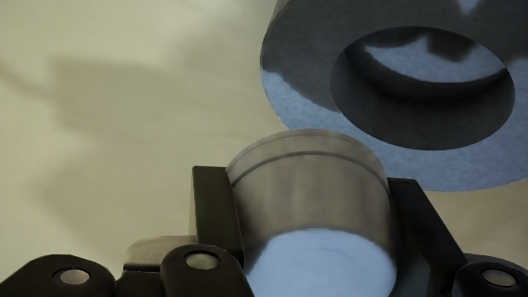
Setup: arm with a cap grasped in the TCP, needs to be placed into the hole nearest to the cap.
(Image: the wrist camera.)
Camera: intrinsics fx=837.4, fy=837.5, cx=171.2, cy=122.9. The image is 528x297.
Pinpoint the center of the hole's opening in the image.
(418, 92)
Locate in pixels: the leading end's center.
(302, 189)
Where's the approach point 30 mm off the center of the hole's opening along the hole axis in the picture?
(397, 213)
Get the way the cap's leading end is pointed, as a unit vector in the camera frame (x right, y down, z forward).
[0.03, -0.66, 0.75]
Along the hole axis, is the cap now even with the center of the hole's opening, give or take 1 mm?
no
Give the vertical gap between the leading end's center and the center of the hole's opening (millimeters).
23.3
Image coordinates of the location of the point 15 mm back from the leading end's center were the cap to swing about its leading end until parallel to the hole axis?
(285, 252)
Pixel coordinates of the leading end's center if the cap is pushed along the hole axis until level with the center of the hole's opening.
(325, 103)
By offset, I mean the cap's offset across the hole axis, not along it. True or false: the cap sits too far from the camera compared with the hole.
True
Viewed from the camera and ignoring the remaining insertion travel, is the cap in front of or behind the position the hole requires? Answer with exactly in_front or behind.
behind
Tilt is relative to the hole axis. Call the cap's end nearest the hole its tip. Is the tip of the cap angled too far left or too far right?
Too far left
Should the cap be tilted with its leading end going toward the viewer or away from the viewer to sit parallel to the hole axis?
toward
